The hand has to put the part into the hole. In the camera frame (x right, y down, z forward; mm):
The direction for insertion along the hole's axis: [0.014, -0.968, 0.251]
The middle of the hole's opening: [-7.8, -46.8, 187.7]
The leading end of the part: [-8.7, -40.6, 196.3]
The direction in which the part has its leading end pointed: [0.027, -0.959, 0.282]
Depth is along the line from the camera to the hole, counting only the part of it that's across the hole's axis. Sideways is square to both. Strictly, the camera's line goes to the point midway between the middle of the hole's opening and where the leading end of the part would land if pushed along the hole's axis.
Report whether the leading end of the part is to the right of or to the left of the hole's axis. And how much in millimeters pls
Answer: left, 0.3 mm
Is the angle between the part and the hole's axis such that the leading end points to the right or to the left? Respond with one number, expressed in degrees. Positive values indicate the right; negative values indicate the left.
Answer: 0.9
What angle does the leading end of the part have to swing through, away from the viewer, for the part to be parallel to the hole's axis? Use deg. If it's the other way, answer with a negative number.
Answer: -1.8
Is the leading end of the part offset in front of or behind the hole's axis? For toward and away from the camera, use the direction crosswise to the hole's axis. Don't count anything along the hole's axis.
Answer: behind
